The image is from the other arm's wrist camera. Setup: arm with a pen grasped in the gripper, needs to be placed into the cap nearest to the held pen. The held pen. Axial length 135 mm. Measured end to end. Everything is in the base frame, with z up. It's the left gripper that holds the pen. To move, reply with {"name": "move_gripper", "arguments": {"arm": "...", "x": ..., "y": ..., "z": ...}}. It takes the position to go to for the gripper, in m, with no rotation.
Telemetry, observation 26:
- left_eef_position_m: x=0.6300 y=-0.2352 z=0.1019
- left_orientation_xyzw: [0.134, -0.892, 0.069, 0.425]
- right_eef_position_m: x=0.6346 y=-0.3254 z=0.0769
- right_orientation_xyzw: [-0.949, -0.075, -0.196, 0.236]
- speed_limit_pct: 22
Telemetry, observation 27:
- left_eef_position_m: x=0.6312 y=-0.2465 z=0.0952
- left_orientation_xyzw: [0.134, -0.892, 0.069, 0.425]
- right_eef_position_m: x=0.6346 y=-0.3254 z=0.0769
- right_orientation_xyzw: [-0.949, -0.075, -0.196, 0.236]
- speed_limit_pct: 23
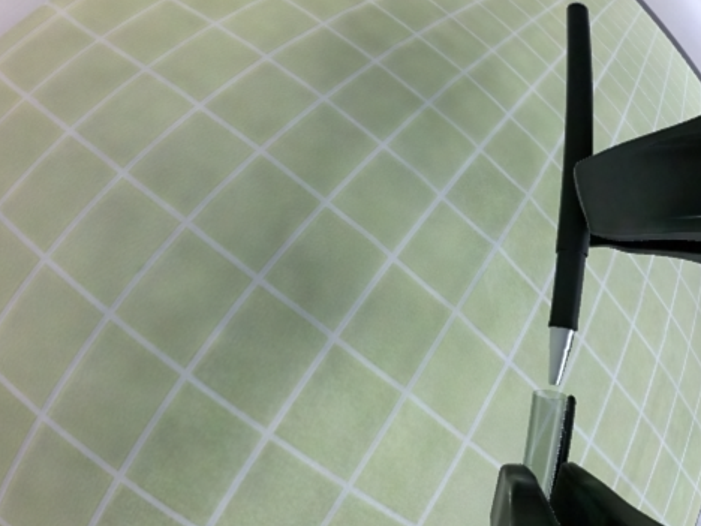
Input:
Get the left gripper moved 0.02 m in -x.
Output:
{"name": "move_gripper", "arguments": {"arm": "left", "x": 0.6112, "y": -0.2465, "z": 0.0952}}
